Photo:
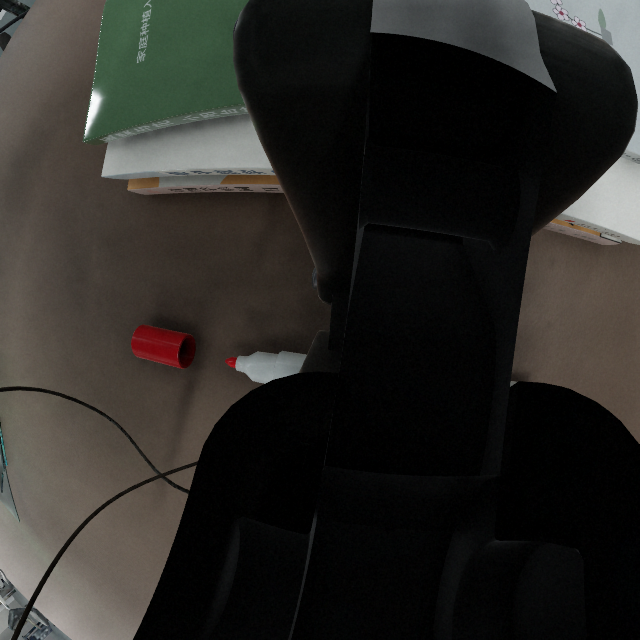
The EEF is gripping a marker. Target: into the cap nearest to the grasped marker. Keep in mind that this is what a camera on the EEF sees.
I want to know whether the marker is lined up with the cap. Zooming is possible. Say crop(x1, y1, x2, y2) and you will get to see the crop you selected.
crop(130, 280, 280, 430)
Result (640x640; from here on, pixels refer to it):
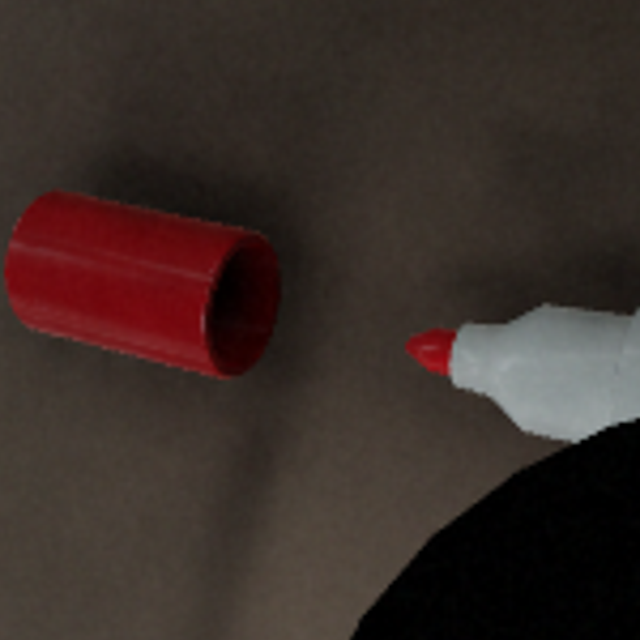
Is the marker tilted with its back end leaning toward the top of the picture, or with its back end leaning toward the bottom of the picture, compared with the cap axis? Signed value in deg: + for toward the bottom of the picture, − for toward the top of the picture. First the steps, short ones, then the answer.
Leading end at (409, 344)
20 mm back along its center line: (593, 378)
If it were straight, that would be at (592, 382)
The difference has a component of 3.9 px toward the top of the picture
At about 10.16 px/mm, that's 3.9 / 10.16 = 0.4 mm
Its back end leans asin(0.4 / 20) = 1° that way, so its leading end points toward the bottom of the picture
So: -1
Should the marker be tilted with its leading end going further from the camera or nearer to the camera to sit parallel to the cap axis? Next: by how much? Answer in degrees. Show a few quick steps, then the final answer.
If it were straight, the marker would be seen about 67° from end-on
It's seen about 67° from end-on
Its back end leans 67 - 67 = 0°
So: 0°
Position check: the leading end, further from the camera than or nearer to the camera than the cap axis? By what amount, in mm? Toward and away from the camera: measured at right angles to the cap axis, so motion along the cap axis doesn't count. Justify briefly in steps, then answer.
Leading end at (409, 344), cap at (244, 306)
Gap along the axis ≈ 22.2 mm
Pushed straight in, it lands at (227, 304)
Its miss has a component of 16.7 px nearer to the camera
Scale that way ≈ 4.57 px/mm
Offset = 16.7 / 4.57 = 3.7 mm
So: nearer, 3.7 mm
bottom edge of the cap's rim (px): (231, 367)
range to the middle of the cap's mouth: 15.9 cm
